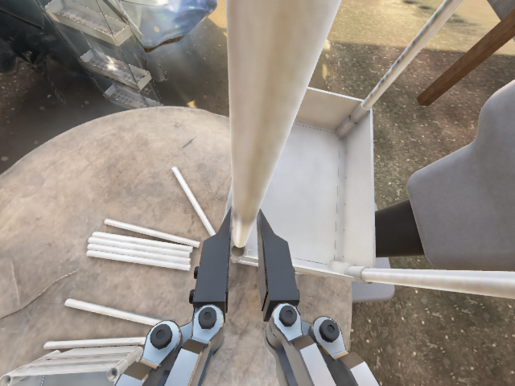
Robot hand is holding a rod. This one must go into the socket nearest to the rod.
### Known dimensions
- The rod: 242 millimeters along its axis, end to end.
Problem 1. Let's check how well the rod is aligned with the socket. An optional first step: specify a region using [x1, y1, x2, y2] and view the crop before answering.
[180, 200, 280, 300]
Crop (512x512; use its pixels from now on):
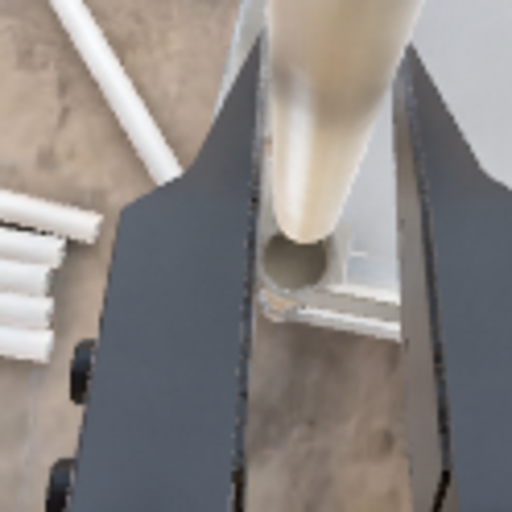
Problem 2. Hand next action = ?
Shift the rod 2.1 mm left and 9.7 mm down in the image. Then push it straight in.
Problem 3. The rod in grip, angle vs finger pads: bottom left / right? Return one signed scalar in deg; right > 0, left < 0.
0
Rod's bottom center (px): [307, 209]
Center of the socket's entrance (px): [296, 256]
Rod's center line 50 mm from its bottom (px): [314, 169]
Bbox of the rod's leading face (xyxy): [274, 176, 340, 243]
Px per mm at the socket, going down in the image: 4.8
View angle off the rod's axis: 8°
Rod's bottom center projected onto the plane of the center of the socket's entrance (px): [307, 210]
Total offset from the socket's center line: 10.0 mm
